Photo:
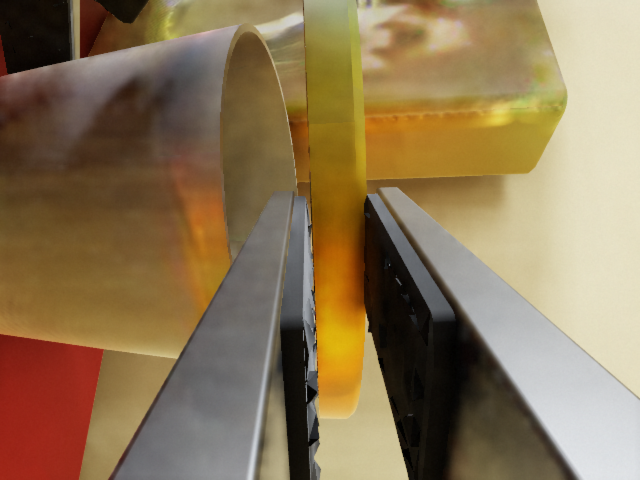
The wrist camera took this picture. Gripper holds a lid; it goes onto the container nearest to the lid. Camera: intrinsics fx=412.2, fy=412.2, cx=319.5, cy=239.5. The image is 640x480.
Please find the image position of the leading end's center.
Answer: (311, 214)
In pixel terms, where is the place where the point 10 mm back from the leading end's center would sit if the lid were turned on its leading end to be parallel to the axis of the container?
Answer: (341, 213)
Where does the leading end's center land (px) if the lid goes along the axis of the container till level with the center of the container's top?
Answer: (255, 215)
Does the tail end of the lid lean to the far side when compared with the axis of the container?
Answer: Yes
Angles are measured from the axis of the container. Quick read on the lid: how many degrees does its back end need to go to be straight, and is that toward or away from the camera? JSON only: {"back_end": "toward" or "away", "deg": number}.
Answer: {"back_end": "toward", "deg": 9}
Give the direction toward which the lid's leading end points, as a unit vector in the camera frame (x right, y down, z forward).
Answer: [-1.00, 0.04, -0.02]
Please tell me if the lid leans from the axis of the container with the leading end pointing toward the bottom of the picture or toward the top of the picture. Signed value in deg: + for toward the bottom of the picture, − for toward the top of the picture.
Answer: 1
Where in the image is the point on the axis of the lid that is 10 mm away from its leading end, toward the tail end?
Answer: (341, 213)
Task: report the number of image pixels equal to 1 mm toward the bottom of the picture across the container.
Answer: 2.5
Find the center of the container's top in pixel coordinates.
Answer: (274, 214)
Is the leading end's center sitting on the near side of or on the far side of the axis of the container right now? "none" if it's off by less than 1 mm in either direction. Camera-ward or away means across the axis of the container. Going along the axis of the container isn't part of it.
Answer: Near side
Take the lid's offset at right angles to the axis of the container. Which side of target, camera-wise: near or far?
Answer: Near.
